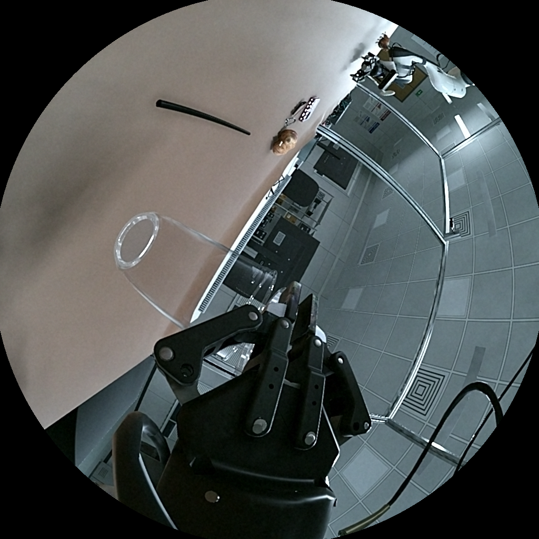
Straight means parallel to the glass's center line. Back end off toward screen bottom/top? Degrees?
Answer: Toward screen top, 2°
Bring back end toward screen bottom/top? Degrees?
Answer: Toward screen bottom, 2°
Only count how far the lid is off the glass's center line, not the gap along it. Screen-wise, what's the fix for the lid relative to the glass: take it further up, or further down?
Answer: Take it further up on the screen.
